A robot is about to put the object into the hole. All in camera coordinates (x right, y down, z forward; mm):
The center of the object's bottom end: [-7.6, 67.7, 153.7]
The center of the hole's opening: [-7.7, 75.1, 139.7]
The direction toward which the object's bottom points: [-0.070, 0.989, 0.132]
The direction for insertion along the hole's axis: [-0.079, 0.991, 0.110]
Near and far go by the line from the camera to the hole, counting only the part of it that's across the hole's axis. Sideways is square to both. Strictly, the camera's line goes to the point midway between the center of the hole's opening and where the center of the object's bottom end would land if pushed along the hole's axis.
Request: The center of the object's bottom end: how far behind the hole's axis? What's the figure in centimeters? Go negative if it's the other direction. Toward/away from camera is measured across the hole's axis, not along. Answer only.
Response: 1.5
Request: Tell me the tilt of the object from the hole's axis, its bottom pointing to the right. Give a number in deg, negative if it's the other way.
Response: 1
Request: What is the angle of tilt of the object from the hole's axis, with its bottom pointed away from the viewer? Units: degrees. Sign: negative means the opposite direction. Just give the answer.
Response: 1
